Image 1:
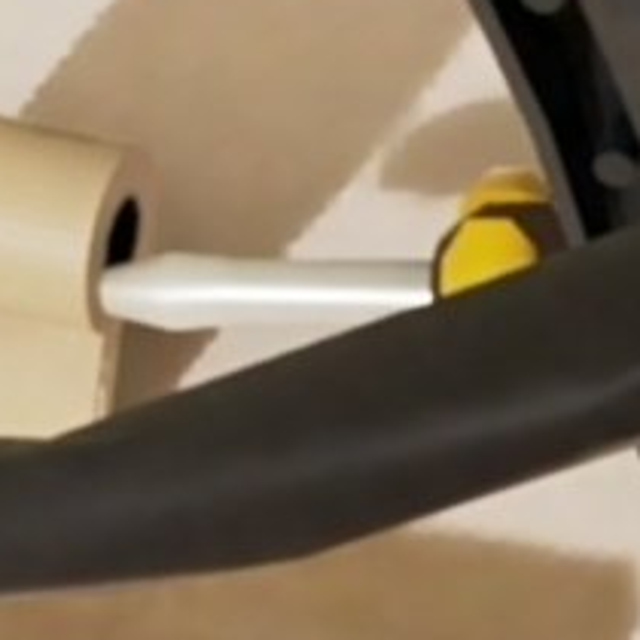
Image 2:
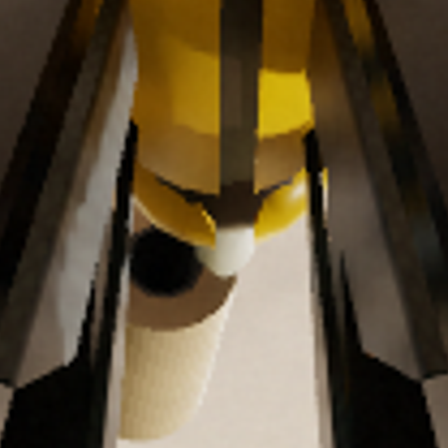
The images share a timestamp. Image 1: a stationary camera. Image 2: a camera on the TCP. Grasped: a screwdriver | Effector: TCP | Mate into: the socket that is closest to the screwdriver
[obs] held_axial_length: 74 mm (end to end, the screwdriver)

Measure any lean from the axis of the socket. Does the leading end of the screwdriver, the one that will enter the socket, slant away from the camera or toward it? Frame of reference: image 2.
away
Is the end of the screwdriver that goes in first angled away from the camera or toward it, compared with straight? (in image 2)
away
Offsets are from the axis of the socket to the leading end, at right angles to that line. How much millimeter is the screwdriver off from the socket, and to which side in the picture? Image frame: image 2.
5.4 mm to the right
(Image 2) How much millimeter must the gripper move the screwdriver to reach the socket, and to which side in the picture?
5.4 mm to the left
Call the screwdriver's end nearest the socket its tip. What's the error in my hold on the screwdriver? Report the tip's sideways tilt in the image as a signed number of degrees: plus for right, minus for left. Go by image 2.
5°
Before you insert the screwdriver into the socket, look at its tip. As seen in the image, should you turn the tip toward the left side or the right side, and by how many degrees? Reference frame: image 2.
The left side, 5 degrees
